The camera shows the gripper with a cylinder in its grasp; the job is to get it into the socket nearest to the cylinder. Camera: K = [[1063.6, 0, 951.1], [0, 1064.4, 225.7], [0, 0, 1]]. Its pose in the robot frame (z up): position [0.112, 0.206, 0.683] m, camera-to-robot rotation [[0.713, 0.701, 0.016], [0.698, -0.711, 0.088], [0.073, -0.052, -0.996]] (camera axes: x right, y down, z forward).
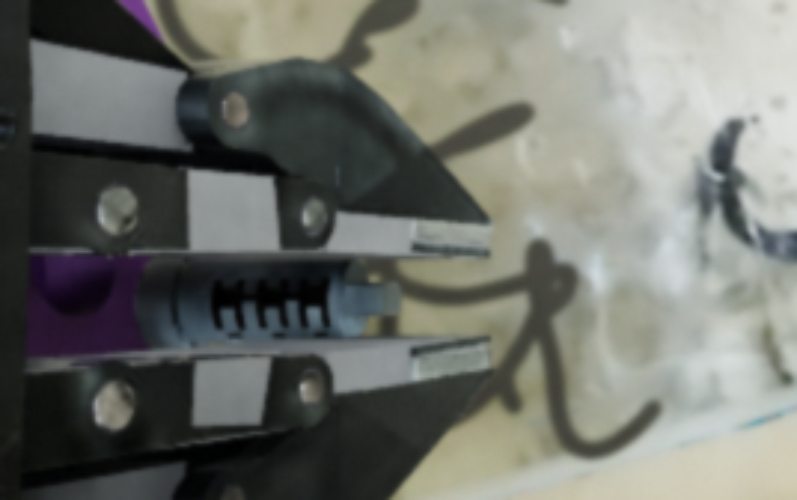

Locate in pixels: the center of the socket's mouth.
(74, 259)
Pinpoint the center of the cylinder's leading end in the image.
(162, 301)
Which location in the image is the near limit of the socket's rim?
(28, 263)
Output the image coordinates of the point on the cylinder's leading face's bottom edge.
(163, 351)
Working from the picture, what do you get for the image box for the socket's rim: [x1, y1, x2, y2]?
[28, 202, 115, 317]
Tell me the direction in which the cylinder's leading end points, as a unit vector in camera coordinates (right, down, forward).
[-0.99, 0.00, -0.17]
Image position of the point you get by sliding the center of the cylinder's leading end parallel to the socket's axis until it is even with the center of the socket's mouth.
(43, 315)
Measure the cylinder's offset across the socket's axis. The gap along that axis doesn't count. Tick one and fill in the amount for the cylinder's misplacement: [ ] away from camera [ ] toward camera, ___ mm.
Toward camera, 7.5 mm
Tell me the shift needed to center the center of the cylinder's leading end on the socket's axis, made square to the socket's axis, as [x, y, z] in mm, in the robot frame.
[-6.5, 5.2, -6.8]
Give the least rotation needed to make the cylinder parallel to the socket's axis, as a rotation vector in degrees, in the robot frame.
[4, -3, 6]
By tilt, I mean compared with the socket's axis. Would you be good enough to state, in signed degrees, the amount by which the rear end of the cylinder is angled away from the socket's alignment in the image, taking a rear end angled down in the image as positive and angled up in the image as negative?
+7°
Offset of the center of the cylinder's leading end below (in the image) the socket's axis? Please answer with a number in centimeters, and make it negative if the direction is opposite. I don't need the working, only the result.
0.77
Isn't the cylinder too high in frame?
No
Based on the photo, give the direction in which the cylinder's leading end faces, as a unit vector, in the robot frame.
[-0.70, -0.70, 0.10]
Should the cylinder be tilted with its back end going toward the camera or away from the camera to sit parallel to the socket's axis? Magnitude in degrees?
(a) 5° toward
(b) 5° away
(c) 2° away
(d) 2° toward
a
